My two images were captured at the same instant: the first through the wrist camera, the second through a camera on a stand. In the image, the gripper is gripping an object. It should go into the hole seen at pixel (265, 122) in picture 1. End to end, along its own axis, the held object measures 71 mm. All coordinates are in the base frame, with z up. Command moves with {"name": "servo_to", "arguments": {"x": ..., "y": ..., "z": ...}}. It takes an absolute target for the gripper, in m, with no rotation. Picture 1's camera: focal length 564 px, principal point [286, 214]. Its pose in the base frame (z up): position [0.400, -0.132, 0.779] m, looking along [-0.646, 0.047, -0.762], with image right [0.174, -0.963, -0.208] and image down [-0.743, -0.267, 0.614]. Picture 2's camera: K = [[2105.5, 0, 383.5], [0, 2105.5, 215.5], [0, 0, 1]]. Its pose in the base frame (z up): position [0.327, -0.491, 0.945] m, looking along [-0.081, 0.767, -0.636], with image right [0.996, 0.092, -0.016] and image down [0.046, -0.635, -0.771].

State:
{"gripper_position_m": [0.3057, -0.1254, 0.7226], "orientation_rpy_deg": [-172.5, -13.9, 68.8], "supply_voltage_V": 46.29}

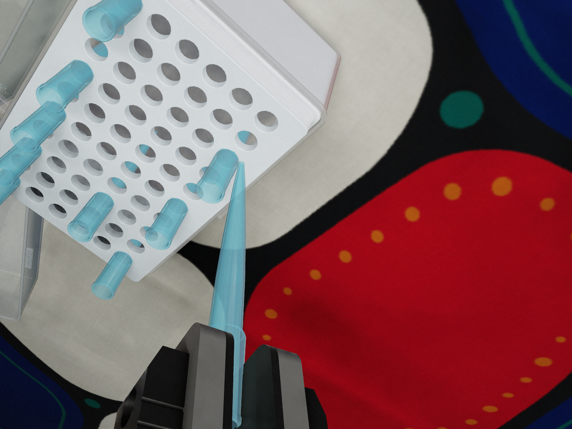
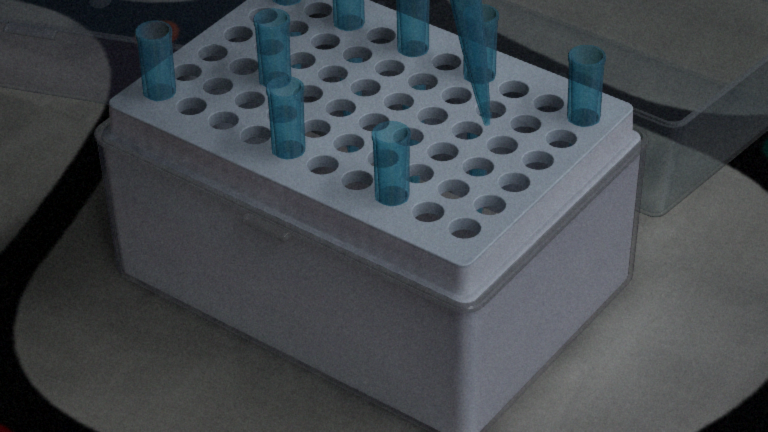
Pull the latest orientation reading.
[-172.5, -13.9, 68.8]
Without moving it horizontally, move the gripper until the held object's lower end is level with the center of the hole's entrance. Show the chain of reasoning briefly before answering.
Now at [0.3057, -0.1254, 0.7226]
Move by [0.0000, 0.0000, -0.0310]
x: 0.3057 + 0.0000 = 0.3057
y: -0.1254 + 0.0000 = -0.1254
z: 0.7226 - 0.0310 = 0.6916
Answer: {"name": "servo_to", "arguments": {"x": 0.3057, "y": -0.1254, "z": 0.6916}}
